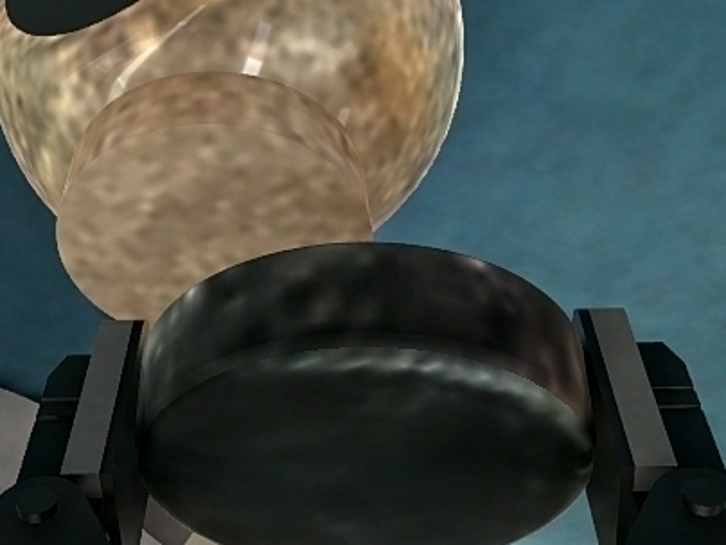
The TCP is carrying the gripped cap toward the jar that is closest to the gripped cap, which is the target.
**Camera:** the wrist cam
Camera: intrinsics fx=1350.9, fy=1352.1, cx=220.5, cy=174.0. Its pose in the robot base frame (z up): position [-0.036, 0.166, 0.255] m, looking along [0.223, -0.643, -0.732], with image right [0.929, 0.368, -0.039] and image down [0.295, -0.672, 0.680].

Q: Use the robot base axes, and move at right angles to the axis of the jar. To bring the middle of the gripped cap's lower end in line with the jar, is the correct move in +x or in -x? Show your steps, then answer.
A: Move right ≈ -23.2 mm, along [0.92, 0.39, 0.00]
Move away from the camera ≈ 7.3 mm, along [0.39, -0.92, 0.00]
x: -23.2 × 0.92 + 7.3 × 0.39 = -18.5 mm
Answer: -x
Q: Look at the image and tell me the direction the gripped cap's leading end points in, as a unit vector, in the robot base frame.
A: [-0.04, 0.10, -0.99]
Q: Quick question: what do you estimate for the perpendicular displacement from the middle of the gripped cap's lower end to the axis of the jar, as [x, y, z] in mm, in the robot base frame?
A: [-18.5, -15.8, 0.0]
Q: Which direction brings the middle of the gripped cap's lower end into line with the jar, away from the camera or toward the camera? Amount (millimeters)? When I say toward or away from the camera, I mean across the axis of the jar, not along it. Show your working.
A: Leading end at (359, 374), jar at (213, 244)
Gap along the axis ≈ 33.6 mm
Pushed straight on, it lands at (352, 215)
Its miss has a component of 30.5 px toward the camera
Scale that way ≈ 4.19 px/mm
Offset = 30.5 / 4.19 = 7.3 mm
Answer: away, 7.3 mm
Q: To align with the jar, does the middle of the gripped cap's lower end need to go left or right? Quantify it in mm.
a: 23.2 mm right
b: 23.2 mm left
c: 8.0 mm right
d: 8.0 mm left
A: b
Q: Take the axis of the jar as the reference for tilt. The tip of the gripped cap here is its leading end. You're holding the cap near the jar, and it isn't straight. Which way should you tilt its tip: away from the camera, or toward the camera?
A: away
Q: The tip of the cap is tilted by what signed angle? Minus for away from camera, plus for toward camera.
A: +6°
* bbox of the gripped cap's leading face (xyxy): [142, 240, 582, 480]
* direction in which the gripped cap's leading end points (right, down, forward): [0.04, -0.76, 0.65]
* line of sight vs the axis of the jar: 46 degrees
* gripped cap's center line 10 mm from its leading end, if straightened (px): (361, 430)
